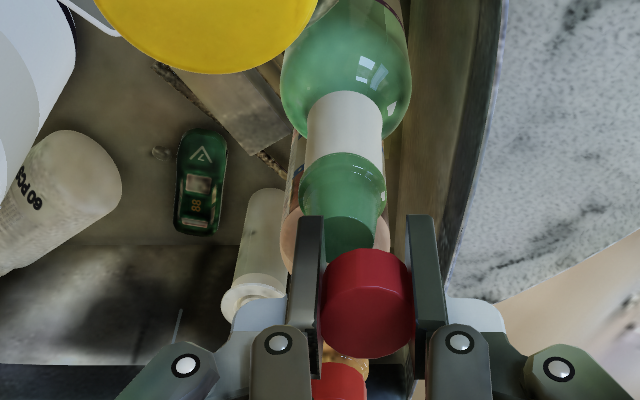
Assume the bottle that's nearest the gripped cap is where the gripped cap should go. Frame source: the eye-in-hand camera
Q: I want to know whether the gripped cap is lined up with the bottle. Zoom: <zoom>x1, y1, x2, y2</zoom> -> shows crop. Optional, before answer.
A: <zoom>280, 190, 470, 380</zoom>
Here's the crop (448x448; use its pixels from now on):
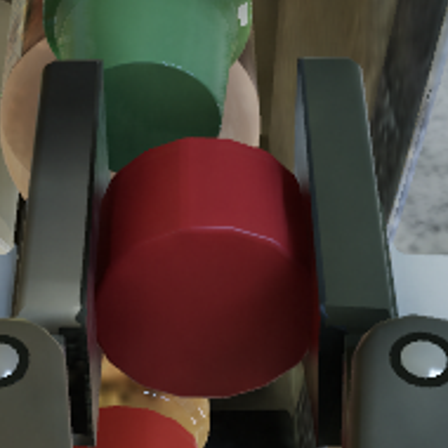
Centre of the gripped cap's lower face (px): (202, 221)
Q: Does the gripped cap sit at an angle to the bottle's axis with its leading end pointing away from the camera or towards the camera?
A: Away
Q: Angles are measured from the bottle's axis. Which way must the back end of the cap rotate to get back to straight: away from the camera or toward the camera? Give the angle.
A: Away from the camera, 5°
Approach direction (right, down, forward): [0.04, -0.62, 0.78]
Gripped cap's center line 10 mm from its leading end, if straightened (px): (204, 292)
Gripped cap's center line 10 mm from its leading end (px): (204, 286)
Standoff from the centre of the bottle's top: 12 mm
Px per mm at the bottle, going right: 8.9
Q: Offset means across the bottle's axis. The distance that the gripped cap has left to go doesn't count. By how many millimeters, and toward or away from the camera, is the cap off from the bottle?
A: 3 mm away from the camera.
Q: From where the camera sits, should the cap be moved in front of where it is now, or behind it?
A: in front
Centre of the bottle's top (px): (143, 121)
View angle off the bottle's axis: 42°
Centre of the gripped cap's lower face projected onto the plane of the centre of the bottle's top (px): (200, 142)
